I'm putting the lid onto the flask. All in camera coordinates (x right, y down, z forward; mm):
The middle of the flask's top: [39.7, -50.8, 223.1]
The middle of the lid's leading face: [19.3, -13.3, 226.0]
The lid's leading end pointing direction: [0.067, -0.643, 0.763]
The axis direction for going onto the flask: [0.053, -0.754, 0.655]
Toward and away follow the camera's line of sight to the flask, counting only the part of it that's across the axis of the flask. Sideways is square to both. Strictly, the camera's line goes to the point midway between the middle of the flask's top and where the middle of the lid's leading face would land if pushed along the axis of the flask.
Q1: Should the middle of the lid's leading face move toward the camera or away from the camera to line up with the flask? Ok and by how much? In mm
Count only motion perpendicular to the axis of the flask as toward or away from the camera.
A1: Toward, 23.9 mm

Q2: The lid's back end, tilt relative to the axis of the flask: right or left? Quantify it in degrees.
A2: 0°

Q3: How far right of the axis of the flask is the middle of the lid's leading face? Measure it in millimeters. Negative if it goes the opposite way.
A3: -22.4

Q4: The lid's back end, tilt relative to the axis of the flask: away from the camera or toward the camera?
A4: Toward
